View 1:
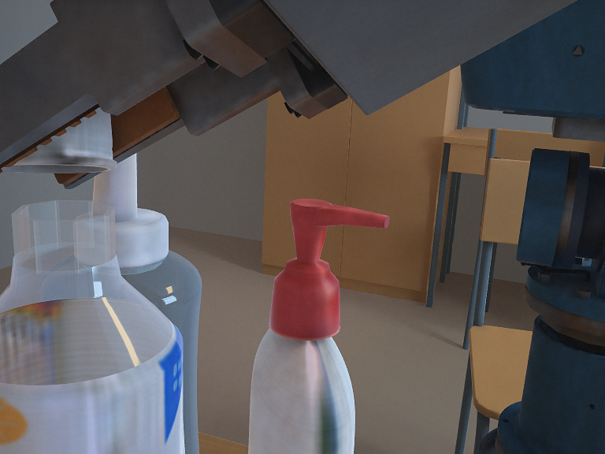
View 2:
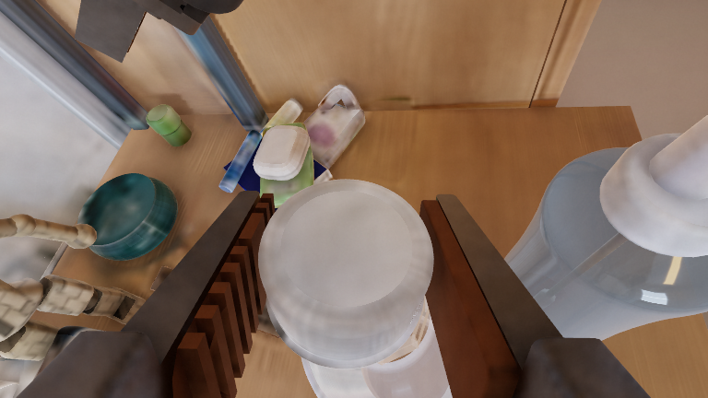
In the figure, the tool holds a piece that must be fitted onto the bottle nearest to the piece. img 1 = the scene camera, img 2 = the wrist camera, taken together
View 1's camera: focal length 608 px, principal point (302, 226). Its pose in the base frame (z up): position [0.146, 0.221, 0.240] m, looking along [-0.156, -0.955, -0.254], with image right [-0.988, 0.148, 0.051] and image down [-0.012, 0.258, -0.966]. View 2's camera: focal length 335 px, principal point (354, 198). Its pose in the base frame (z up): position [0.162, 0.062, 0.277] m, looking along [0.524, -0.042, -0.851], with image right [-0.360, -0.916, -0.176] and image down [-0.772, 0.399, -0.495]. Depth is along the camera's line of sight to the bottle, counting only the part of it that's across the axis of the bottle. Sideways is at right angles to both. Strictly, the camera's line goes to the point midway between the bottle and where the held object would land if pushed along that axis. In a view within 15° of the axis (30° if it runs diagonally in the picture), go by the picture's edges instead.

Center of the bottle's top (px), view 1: (65, 210)
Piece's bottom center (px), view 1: (51, 169)
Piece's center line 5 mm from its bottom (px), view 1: (50, 148)
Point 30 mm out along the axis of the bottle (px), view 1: (59, 88)
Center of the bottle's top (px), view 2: (373, 299)
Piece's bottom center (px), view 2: (345, 285)
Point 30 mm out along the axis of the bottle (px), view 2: (348, 250)
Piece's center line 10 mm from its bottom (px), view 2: (346, 262)
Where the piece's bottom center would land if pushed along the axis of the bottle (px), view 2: (355, 298)
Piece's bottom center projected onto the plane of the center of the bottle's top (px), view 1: (54, 213)

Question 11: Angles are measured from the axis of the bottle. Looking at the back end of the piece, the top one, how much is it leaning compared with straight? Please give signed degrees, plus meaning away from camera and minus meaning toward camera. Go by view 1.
+13.9°

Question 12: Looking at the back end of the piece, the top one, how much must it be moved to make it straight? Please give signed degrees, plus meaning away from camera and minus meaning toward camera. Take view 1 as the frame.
-13.9°

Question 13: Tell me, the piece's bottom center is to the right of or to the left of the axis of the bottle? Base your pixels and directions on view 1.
Left

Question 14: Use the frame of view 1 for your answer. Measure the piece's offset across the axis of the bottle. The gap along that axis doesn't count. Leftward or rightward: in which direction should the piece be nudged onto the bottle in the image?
Rightward

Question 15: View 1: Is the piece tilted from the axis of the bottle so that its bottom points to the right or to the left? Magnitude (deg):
1.1 degrees left

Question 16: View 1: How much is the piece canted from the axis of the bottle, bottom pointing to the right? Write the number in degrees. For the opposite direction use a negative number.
-1.1

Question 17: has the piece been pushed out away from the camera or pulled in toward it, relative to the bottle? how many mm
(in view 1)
pulled in toward the camera, 3.3 mm

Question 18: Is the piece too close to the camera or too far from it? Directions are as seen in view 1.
Too close

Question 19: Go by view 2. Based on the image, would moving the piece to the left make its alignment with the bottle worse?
Yes

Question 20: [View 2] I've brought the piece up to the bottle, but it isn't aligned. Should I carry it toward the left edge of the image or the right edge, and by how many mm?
The right edge, 4.2 mm

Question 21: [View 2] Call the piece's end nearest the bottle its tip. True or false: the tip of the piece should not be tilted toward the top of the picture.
False

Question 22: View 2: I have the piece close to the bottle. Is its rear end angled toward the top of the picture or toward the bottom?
Top
